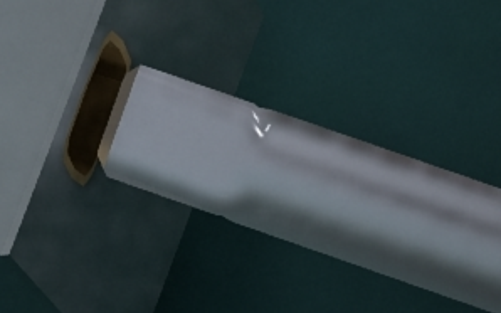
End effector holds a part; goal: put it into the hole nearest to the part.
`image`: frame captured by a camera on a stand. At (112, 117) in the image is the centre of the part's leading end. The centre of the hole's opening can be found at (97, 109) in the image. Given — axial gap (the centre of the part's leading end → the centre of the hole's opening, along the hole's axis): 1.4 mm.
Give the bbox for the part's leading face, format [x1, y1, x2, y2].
[91, 58, 133, 174]
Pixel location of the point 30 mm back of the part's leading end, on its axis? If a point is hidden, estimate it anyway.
(451, 235)
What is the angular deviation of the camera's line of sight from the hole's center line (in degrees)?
75.0 degrees
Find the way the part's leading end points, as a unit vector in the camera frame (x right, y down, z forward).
[-0.94, -0.33, 0.13]
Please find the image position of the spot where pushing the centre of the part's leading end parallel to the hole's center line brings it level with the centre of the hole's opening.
(97, 112)
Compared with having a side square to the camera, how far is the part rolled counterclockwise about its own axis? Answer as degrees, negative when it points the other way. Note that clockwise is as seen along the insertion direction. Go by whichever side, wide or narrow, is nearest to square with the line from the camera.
-4.6
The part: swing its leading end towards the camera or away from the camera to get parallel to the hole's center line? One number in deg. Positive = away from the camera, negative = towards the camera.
10.9
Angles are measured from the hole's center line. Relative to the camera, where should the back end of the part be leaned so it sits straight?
Toward the camera
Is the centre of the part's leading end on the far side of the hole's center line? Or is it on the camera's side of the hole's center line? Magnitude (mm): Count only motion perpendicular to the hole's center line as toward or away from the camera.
far side, 0.4 mm
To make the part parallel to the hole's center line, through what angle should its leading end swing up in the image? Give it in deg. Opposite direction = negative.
-1.3
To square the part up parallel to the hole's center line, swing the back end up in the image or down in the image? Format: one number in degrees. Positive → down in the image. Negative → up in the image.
-1.3
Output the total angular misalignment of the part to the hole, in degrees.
10.9 degrees
